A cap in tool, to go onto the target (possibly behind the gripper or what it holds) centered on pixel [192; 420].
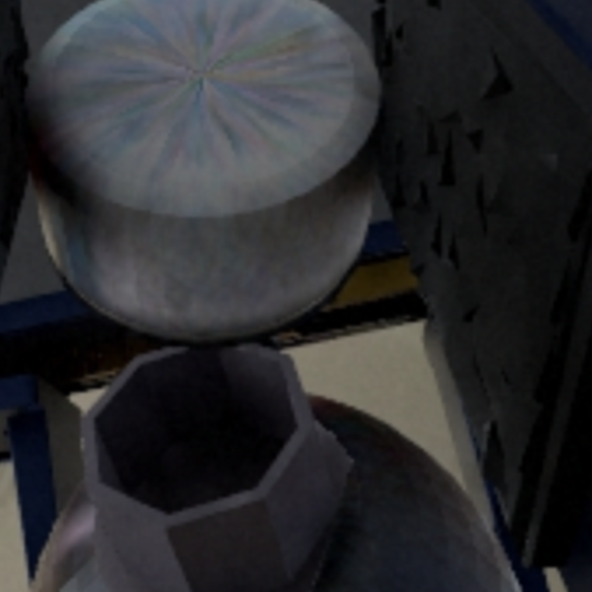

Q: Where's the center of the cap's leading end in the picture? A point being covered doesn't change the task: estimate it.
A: (205, 212)
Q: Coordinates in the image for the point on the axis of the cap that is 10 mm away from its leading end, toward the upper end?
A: (202, 142)
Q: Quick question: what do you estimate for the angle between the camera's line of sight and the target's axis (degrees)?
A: 43
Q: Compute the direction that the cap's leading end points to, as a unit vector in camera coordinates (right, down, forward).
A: [0.03, 0.66, 0.75]
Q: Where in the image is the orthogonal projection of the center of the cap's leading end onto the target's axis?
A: (140, 266)
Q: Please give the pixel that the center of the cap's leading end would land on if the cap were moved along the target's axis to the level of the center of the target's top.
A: (248, 365)
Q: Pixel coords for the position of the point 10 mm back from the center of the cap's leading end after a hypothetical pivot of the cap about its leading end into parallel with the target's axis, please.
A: (182, 129)
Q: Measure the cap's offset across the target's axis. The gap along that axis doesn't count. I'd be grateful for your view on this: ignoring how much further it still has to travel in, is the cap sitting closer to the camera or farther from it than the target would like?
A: farther
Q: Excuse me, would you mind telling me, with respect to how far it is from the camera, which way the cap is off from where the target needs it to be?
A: Too far from the camera
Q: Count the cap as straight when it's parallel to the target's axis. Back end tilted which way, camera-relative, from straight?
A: Toward the camera.
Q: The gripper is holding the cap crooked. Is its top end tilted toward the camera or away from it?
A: toward
